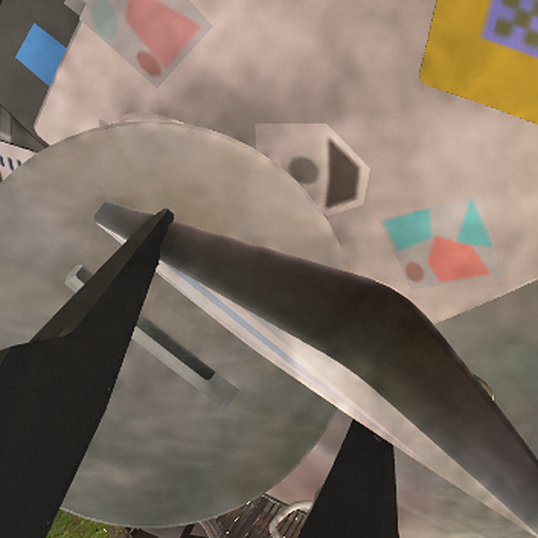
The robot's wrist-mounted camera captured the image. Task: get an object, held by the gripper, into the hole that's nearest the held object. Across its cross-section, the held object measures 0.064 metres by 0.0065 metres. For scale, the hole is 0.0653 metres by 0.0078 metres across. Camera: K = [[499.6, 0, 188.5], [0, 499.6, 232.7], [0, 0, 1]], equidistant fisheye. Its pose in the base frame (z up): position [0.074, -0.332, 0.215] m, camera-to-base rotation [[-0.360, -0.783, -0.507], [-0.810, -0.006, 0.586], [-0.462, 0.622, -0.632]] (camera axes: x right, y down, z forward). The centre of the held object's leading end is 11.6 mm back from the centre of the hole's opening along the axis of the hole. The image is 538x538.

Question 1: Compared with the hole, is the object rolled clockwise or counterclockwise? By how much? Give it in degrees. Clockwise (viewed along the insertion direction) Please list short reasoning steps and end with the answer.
Across its leading end, its midline runs from (176, 288) to (190, 270)
Matched to the hole, that would run from (176, 288) to (190, 270)
So it's rolled about 0°
Answer: 0°
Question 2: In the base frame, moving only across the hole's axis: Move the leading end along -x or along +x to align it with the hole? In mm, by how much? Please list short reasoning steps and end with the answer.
Move right ≈ -8.1 mm, along [-0.42, -0.73, -0.53]
Move toward the bottom of the picture ≈ 19.2 mm, along [-0.77, -0.02, 0.64]
x: -8.1 × -0.42 + 19.2 × -0.77 = -11.4 mm
Answer: 11.4 mm -x
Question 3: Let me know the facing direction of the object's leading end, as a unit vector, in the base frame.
[-0.26, 0.82, -0.51]
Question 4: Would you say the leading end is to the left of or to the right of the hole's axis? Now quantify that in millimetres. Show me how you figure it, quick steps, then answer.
Leading end at (183, 279), hole at (153, 339)
Gap along the axis ≈ 11.6 mm
Pushed straight in, it lands at (179, 277)
Its miss has a component of 26.3 px right
Scale that way ≈ 3.25 px/mm
Offset = 26.3 / 3.25 = 8.1 mm
Answer: 8.1 mm right
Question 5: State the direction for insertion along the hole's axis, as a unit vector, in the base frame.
[-0.48, 0.68, -0.55]
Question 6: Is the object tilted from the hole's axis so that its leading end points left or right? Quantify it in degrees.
13° left
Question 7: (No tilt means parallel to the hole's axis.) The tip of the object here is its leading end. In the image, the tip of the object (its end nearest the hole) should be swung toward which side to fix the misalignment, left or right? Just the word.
right
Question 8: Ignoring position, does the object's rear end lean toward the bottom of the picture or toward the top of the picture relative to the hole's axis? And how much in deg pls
8° down
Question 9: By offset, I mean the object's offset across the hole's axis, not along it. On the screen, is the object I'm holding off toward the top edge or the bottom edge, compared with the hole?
top
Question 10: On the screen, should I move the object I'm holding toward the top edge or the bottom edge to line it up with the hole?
bottom
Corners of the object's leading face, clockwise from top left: (107, 200), (261, 329), (248, 345), (92, 219)
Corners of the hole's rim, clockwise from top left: (78, 262), (240, 390), (225, 409), (62, 281)
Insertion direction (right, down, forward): [-0.12, 0.03, 0.99]
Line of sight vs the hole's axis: 11°
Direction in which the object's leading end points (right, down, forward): [-0.34, -0.11, 0.93]
